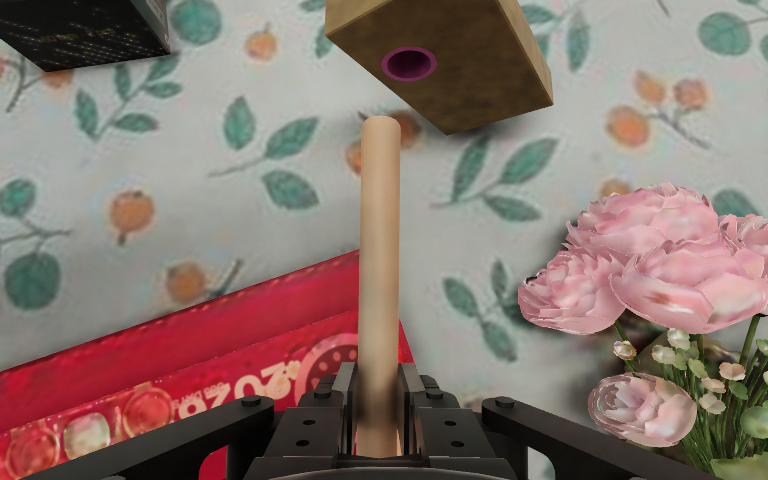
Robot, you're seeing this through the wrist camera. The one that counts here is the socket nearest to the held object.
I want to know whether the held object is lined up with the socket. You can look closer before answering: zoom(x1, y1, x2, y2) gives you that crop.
zoom(180, 0, 550, 370)
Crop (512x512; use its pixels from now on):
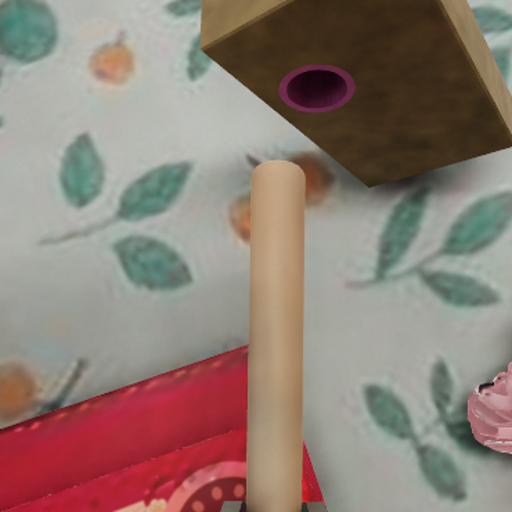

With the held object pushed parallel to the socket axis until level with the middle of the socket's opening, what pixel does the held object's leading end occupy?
(278, 68)

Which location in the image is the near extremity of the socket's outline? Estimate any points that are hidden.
(317, 69)

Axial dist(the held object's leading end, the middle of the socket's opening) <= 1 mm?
no

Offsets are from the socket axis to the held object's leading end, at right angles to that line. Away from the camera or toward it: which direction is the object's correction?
Away from the camera.

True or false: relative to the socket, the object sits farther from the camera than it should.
False

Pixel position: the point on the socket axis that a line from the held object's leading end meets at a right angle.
(317, 180)

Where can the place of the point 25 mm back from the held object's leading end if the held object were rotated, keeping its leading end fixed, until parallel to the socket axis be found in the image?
(278, 246)

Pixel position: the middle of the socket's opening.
(316, 90)

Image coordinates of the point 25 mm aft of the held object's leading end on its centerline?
(277, 250)

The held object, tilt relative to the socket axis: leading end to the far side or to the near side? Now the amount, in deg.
near side, 7 degrees

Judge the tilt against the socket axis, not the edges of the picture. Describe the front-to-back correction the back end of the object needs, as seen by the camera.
Leaning toward the camera

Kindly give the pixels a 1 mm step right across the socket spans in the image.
3.2

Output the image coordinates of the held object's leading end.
(278, 163)

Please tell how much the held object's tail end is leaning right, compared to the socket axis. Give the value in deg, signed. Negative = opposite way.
-1

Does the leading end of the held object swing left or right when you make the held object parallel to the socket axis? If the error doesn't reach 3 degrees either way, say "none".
none
